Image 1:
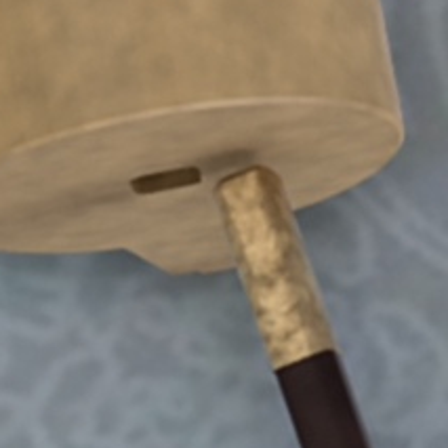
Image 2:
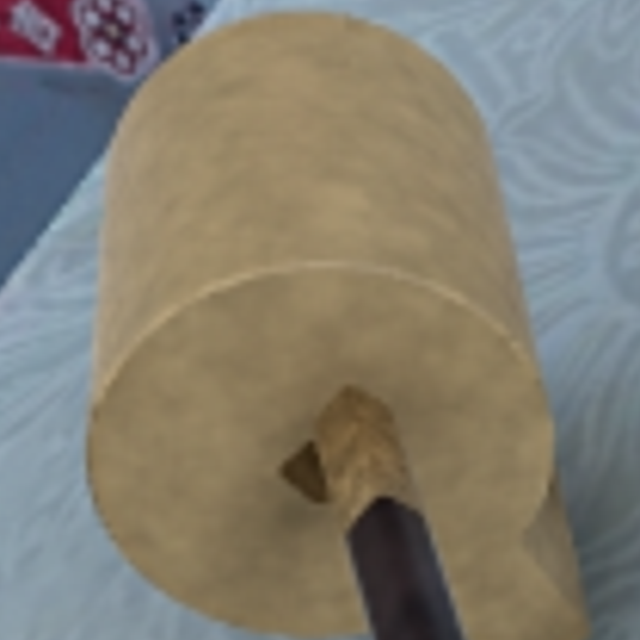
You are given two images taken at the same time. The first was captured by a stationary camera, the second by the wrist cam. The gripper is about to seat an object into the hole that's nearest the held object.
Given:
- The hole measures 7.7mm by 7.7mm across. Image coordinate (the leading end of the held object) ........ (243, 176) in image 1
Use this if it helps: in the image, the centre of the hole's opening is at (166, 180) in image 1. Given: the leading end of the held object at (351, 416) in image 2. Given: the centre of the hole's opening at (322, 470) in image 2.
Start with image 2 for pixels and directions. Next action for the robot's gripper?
Tilt the object's rear end 6 degrees left and 6 degrees to the far side, pivoting on its leading end. Turn it 8 degrees clockwise, as seen from its rear end. Move the object 3.7 mm left and 8.9 mm to the far side. Then guide it straight in.
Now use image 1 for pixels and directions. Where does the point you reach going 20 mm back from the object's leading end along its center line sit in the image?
(302, 347)
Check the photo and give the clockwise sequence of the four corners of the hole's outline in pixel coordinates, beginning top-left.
(126, 179), (196, 164), (206, 182), (136, 196)
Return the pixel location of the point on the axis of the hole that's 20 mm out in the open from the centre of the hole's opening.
(198, 357)
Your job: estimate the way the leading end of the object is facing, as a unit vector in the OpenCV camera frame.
[-0.31, -0.92, 0.24]
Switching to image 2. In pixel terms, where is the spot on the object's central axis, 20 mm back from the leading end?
(382, 519)
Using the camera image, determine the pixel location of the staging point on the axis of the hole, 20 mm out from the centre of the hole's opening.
(330, 591)
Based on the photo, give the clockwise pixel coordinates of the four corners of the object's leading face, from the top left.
(344, 375), (396, 407), (357, 455), (306, 425)
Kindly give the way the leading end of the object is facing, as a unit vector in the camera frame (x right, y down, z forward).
[-0.17, -0.64, 0.75]
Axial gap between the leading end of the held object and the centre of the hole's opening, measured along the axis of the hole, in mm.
2.5 mm
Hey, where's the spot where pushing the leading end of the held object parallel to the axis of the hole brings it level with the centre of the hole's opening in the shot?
(349, 402)
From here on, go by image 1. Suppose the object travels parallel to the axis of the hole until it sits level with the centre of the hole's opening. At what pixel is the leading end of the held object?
(239, 154)
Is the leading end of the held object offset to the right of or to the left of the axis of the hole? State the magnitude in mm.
8.2 mm right
